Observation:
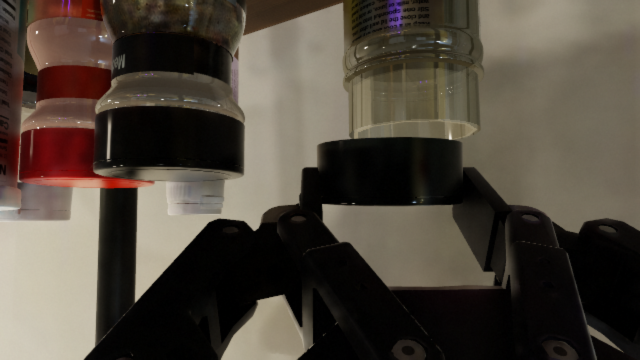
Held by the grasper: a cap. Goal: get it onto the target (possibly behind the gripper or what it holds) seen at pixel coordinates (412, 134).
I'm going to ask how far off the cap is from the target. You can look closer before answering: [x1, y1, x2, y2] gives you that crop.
[250, 0, 560, 310]
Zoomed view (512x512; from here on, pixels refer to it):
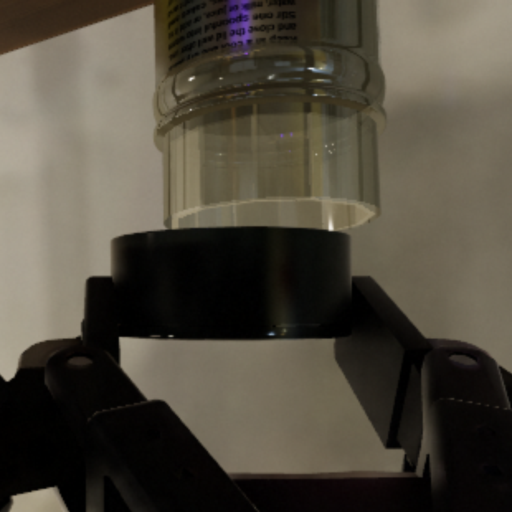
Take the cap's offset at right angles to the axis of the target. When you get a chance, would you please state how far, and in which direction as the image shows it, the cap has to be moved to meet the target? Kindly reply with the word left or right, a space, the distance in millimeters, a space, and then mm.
right 9.7 mm
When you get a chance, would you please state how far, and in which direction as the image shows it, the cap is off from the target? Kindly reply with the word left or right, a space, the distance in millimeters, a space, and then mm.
left 9.7 mm
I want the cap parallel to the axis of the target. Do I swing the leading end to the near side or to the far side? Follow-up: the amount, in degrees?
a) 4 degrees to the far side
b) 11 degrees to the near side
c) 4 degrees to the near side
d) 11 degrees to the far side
a
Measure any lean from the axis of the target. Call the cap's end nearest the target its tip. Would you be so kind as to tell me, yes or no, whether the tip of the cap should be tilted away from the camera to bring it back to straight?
Yes
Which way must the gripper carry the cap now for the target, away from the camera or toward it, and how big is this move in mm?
Away from the camera, 8.9 mm.
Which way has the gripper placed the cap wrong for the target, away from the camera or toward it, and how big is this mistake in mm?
Toward the camera, 8.9 mm.
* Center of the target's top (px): [269, 221]
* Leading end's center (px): [227, 239]
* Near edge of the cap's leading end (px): [223, 226]
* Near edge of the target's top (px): [271, 198]
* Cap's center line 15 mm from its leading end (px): [228, 304]
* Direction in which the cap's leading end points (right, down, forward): [0.00, -1.00, 0.02]
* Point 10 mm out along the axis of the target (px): [270, 262]
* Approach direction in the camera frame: [-0.01, -1.00, 0.10]
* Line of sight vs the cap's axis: 85 degrees
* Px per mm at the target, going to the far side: 0.8
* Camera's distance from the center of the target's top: 17.9 cm
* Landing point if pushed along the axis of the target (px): [227, 216]
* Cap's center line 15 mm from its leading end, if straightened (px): [229, 304]
